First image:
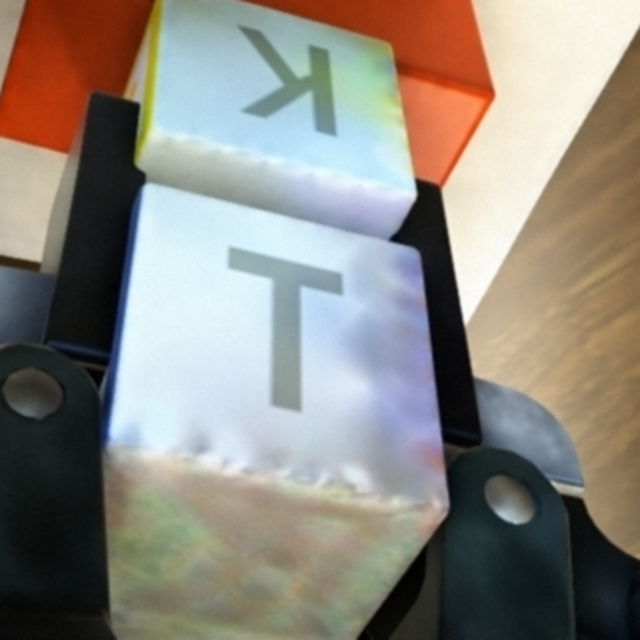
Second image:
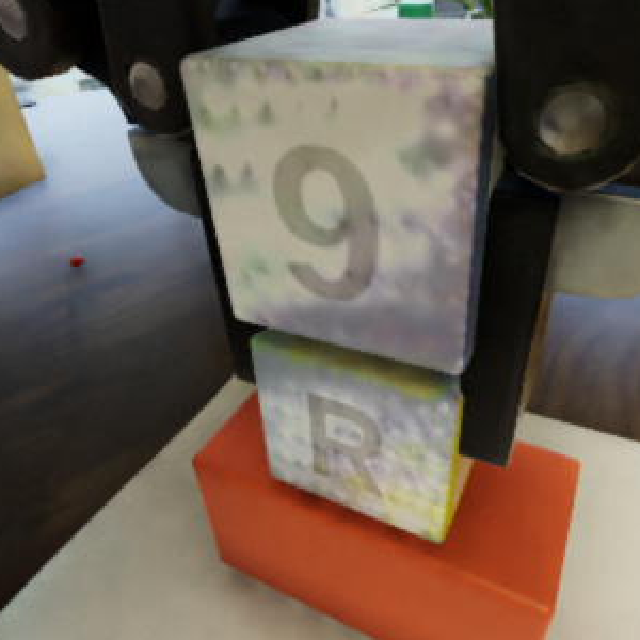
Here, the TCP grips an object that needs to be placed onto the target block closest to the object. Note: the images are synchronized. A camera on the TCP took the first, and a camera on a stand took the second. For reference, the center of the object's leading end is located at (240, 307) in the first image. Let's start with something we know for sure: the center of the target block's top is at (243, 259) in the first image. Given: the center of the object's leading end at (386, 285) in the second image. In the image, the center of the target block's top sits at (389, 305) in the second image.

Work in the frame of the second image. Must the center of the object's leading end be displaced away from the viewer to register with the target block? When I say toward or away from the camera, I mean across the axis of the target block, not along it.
Yes
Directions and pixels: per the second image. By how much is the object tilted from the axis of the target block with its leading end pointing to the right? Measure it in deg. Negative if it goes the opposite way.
+1
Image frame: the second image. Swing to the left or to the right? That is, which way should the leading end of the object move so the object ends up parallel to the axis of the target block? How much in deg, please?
1° left
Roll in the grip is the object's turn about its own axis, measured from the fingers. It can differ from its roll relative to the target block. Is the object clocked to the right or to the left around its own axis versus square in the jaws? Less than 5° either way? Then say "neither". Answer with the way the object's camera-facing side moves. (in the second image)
neither
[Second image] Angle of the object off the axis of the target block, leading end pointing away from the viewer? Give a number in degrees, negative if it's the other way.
0
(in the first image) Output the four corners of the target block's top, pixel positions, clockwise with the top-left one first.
(148, 126), (422, 196), (323, 372), (78, 317)
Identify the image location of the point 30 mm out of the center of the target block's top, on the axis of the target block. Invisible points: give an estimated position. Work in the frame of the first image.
(240, 501)
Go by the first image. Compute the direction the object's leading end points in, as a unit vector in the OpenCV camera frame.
[0.01, -0.60, 0.80]
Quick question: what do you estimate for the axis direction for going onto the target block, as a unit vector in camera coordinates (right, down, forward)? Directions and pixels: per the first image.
[0.00, -0.60, 0.80]
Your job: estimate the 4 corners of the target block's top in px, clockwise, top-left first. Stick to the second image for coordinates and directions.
(244, 338), (343, 242), (515, 277), (460, 402)
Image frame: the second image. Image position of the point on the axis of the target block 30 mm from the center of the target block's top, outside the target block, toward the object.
(391, 86)
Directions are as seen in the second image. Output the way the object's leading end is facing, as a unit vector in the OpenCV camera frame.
[0.04, 0.83, 0.56]
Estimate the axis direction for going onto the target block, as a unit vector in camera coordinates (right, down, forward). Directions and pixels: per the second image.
[0.02, 0.83, 0.56]
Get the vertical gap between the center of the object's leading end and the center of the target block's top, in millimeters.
5
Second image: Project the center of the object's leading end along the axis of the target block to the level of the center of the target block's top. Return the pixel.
(386, 314)
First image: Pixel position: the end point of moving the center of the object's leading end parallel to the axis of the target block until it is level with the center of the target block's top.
(240, 274)
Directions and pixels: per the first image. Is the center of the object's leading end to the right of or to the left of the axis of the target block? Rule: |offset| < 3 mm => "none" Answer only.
none
